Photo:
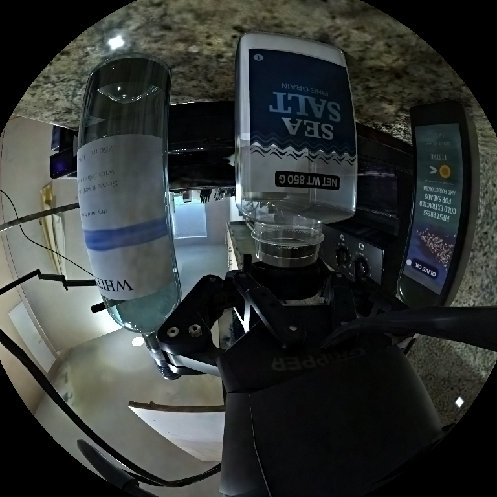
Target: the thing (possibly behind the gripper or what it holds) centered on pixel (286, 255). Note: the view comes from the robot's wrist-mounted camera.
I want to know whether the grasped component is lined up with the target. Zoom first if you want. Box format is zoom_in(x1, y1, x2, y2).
zoom_in(210, 210, 320, 320)
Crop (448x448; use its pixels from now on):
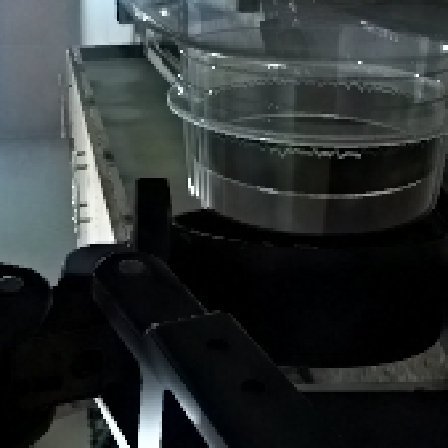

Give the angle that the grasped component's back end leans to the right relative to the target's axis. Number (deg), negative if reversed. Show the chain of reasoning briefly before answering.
Leading end at [308, 223]
20 mm back along its center line: [302, 323]
If it were straight, that would be at [302, 313]
The difference has a component of 1.4 px to the right
At about 4.98 px/mm, that's 1.4 / 4.98 = 0.3 mm
Its back end leans asin(0.3 / 20) = 1° that way, so its leading end points to the left
Final answer: +1

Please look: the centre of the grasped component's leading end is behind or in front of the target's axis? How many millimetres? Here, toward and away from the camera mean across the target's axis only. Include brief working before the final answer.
Leading end at [308, 223], target at [312, 184]
Gap along the axis ≈ 7.1 mm
Pushed straight on, it lands at [310, 189]
Its miss has a component of 4.5 px toward the viewer
Scale that way ≈ 1.85 px/mm
Offset = 4.5 / 1.85 = 2.4 mm
Final answer: 2.4 mm in front

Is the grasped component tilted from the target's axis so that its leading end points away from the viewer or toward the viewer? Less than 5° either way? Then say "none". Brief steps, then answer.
Leading end at [308, 223]
20 mm back along its center line: [302, 323]
If it were straight, that would be at [302, 313]
The difference has a component of 13.3 px toward the viewer
At about 2.52 px/mm, that's 13.3 / 2.52 = 5.3 mm
Its back end leans asin(5.3 / 20) = 15° that way, so its leading end points away from the viewer
Final answer: Away
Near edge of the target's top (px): [309, 237]
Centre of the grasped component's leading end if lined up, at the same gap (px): [310, 218]
